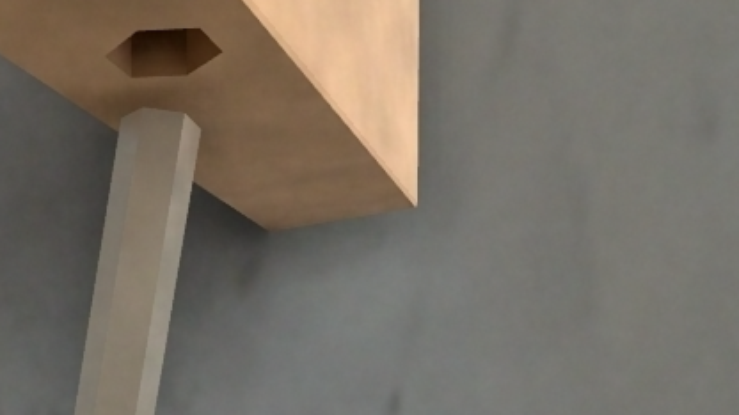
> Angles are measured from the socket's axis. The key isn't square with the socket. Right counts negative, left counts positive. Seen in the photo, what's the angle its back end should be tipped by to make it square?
-10°

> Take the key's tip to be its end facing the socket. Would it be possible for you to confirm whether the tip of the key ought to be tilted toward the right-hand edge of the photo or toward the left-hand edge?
It ought to be tilted toward the left-hand edge.

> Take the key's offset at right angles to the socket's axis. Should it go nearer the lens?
Yes
